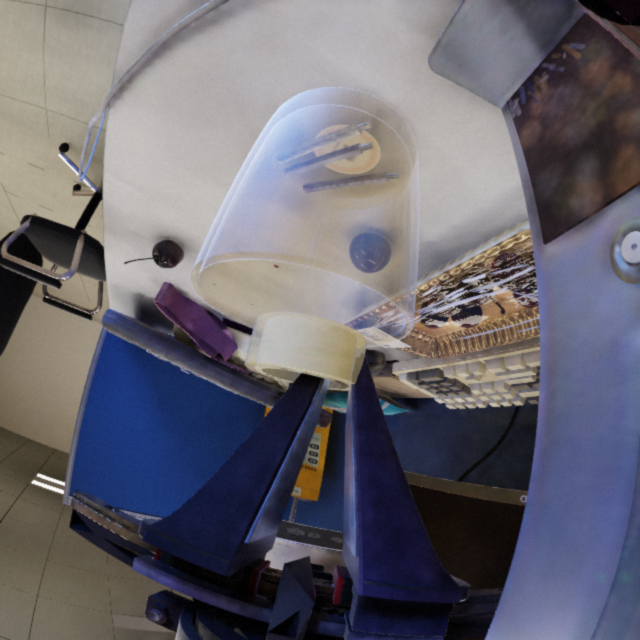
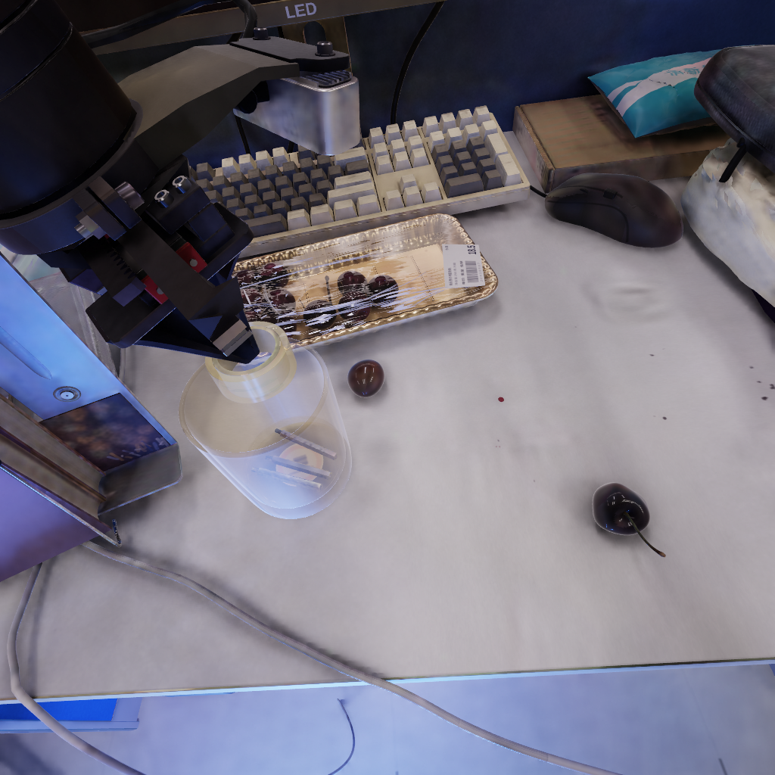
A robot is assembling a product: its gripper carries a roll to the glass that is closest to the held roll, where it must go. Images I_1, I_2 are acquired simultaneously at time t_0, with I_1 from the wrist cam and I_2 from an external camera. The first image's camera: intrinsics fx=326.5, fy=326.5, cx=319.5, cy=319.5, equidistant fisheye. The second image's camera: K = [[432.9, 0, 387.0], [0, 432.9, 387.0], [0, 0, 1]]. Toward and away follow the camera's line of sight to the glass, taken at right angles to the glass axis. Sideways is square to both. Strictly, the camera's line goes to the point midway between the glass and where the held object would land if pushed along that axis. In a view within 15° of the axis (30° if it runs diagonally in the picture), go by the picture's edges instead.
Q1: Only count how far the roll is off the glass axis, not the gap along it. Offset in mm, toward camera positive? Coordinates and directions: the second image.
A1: -5.6 mm
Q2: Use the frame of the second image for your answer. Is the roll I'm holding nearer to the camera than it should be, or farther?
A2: It's farther than it should be.
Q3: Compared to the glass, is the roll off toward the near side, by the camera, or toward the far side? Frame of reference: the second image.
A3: Toward the far side, 5.6 mm.
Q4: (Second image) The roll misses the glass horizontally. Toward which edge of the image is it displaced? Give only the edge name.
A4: right
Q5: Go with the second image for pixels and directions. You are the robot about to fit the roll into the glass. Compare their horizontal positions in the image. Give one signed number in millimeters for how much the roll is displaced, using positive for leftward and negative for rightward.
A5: -5.8 mm
